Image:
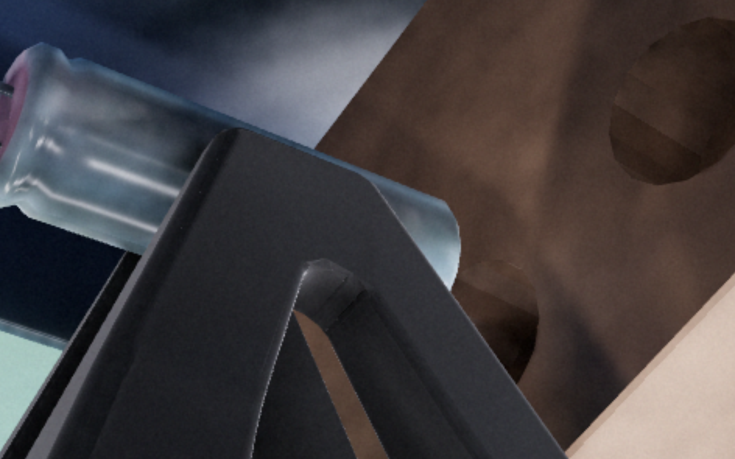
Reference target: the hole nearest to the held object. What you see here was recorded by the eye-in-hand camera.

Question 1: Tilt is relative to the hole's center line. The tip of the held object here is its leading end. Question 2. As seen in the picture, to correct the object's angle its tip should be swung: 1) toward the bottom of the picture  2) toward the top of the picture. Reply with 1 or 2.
1

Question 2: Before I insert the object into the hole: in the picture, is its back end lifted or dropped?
Dropped

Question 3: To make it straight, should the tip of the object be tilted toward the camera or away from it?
The tip should be tilted 6° away from the camera.

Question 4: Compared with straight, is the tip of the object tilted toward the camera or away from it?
The tip is tilted 6° toward the camera.

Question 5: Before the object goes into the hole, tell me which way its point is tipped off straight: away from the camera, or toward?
Toward

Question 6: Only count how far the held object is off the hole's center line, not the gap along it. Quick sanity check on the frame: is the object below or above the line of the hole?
Above

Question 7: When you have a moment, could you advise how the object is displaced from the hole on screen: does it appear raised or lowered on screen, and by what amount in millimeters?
Raised, 3.8 mm

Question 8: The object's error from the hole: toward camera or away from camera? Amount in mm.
Toward camera, 8.3 mm.
